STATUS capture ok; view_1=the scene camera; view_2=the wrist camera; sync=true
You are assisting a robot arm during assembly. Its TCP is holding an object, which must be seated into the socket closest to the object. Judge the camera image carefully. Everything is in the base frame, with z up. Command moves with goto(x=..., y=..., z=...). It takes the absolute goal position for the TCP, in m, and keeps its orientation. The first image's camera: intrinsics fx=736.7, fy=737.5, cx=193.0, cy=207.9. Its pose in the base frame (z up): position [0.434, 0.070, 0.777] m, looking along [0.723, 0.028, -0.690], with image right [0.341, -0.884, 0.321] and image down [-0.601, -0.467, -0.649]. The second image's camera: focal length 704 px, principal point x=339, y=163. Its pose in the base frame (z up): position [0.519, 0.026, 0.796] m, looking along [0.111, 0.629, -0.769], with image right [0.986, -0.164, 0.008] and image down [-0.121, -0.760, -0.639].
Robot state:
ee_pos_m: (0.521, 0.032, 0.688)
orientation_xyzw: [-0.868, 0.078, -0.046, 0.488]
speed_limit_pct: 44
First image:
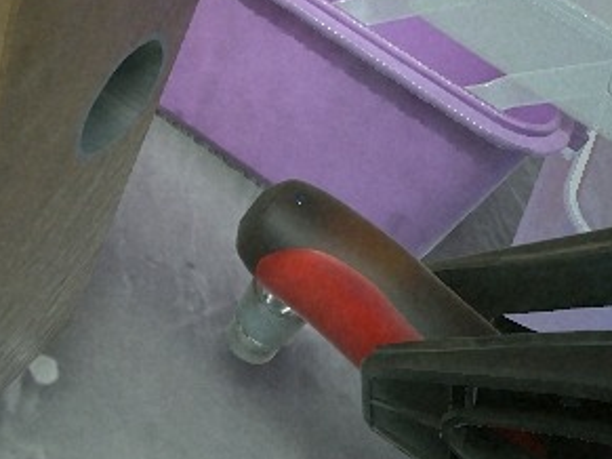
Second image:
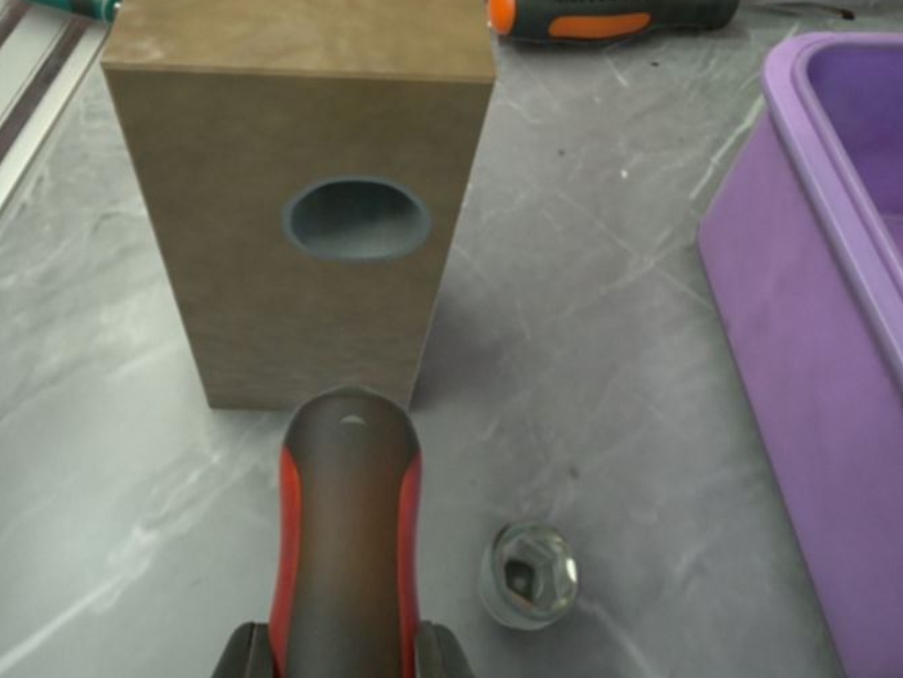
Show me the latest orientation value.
[-0.868, 0.078, -0.046, 0.488]
